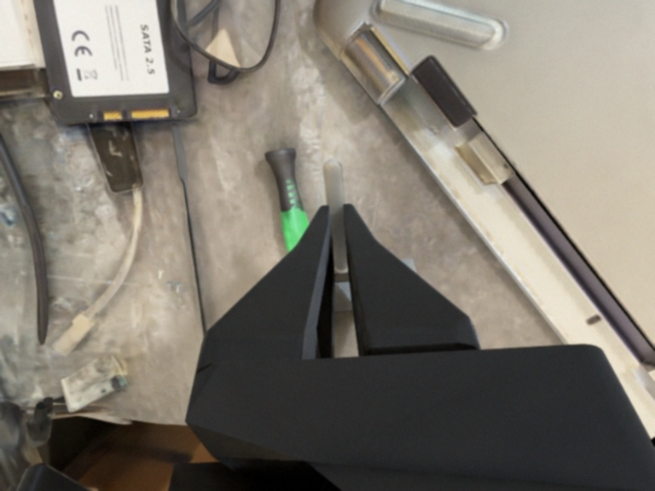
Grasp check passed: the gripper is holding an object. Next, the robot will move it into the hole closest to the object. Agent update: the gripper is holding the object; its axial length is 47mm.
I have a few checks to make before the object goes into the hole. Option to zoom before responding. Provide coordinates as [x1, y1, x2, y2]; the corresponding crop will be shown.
[290, 190, 400, 300]
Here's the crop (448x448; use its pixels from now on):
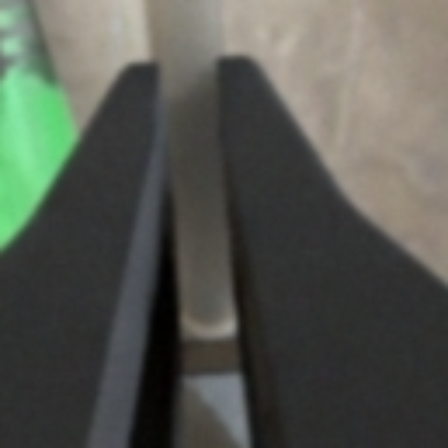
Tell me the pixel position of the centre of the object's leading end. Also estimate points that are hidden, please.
(213, 337)
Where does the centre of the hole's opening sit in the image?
(218, 356)
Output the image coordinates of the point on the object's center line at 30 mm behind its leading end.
(187, 64)
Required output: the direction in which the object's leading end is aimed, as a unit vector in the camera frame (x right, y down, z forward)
[0.09, 0.81, 0.58]
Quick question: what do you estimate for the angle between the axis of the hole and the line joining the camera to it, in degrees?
50.7°
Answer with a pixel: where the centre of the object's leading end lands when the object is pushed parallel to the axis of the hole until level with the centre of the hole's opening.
(217, 371)
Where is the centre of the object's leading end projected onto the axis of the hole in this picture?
(214, 323)
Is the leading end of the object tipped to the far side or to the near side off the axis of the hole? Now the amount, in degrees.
far side, 0.8°
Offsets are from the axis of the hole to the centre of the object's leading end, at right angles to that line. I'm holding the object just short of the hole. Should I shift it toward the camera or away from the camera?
I should shift it away from the camera.
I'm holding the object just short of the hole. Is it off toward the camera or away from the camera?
It's off toward the camera.
